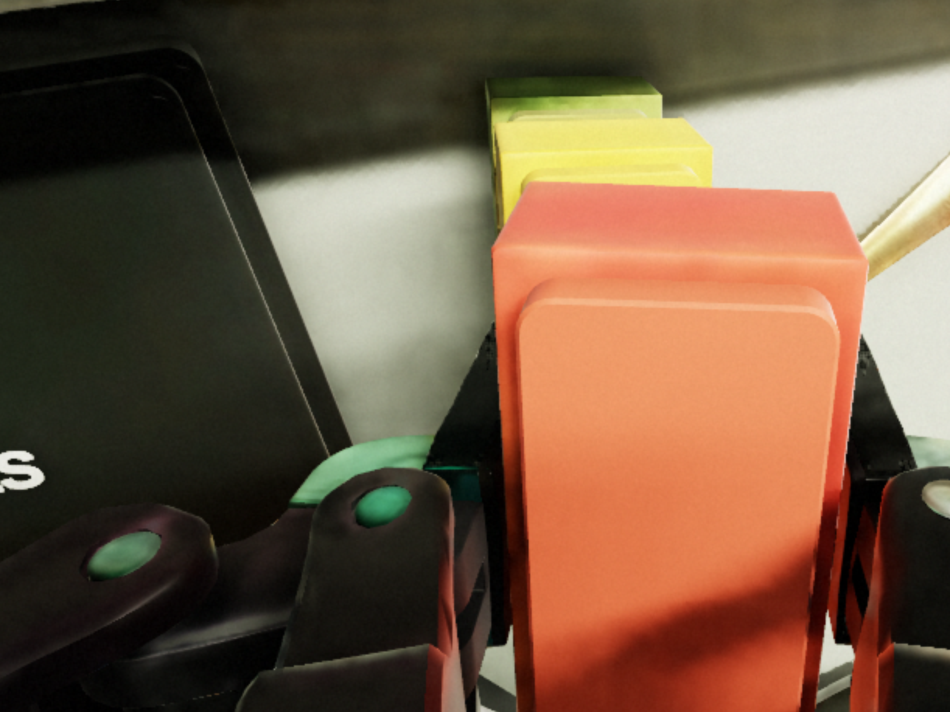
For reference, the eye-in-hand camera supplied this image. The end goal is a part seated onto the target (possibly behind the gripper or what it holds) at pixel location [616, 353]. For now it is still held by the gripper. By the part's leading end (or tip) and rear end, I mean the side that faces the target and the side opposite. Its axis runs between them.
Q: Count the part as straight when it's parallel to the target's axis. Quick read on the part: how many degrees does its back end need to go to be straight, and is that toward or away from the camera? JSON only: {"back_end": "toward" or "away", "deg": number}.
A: {"back_end": "away", "deg": 4}
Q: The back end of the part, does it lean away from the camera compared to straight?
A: No
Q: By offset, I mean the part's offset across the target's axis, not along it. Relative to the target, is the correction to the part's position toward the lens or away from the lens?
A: Away from the lens
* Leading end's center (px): (674, 445)
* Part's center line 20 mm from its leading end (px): (670, 562)
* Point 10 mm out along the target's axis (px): (627, 384)
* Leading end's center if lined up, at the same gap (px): (668, 501)
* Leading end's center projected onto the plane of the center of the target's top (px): (620, 308)
